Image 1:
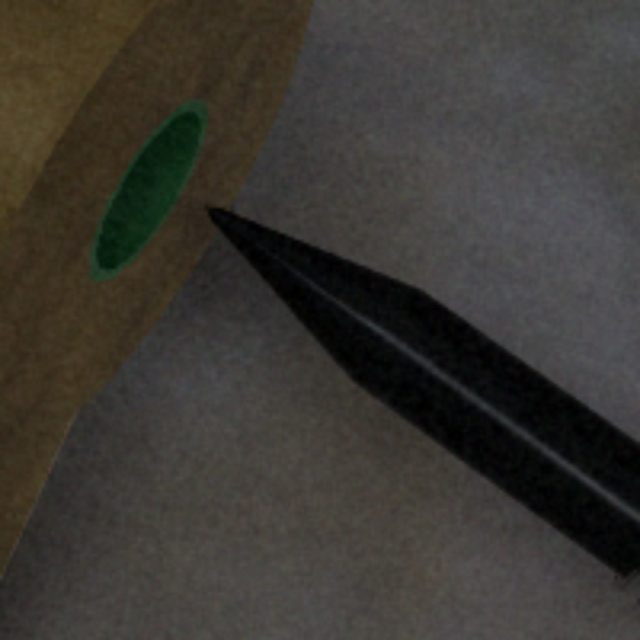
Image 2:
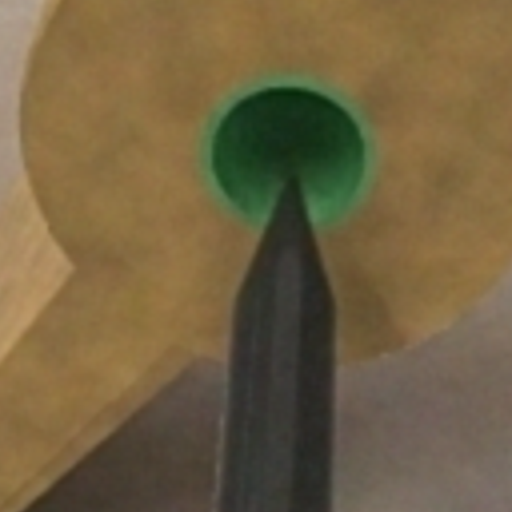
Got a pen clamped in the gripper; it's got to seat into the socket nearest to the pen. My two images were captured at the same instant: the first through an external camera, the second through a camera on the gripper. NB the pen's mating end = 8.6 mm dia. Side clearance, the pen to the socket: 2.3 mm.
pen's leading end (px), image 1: (205, 207)
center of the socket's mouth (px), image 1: (149, 191)
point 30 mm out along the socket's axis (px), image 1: (504, 396)
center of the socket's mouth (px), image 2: (288, 158)
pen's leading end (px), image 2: (292, 170)
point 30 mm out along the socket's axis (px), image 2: (276, 373)
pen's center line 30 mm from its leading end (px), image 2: (277, 455)
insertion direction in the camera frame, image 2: [0.02, -0.74, 0.67]
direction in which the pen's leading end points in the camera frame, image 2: [0.03, -0.86, 0.50]
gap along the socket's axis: 4.6 mm
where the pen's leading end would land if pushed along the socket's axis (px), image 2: (293, 142)
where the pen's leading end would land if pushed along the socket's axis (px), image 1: (152, 176)
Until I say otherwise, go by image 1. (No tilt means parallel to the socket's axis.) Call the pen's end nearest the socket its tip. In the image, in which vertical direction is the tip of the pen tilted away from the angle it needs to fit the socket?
Up
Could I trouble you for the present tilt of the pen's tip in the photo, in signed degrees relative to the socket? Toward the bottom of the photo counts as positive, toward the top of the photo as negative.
-5.5°
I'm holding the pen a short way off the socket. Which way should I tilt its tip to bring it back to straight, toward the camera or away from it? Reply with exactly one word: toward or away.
away
